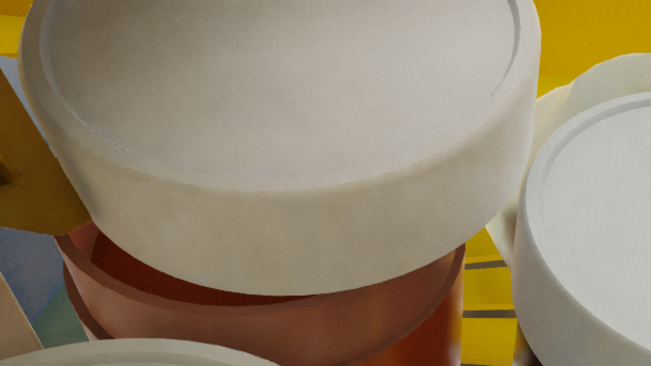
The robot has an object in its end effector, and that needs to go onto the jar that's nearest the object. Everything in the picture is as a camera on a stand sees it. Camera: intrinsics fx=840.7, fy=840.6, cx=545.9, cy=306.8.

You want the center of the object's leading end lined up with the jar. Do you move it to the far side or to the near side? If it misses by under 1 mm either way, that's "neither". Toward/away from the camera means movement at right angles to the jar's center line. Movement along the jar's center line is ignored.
near side
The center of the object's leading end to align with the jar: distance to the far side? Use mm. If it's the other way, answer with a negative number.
-2
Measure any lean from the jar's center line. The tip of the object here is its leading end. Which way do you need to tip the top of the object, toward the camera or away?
away
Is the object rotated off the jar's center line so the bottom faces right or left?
right
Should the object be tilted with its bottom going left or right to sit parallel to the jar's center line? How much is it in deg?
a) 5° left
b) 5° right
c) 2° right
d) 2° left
d
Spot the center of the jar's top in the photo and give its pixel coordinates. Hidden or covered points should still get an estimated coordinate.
x=262, y=167
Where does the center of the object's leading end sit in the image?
x=310, y=120
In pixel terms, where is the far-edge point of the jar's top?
x=248, y=57
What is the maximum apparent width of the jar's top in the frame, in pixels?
417
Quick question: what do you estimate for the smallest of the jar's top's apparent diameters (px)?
257
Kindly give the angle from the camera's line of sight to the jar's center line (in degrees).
51
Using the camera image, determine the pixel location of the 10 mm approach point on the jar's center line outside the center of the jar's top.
x=249, y=99
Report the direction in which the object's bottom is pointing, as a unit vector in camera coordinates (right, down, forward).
[-0.09, 0.59, 0.80]
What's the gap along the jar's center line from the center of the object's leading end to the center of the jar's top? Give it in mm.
5 mm
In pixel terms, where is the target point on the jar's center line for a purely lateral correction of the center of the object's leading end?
x=255, y=133
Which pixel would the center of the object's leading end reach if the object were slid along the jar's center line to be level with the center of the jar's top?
x=314, y=153
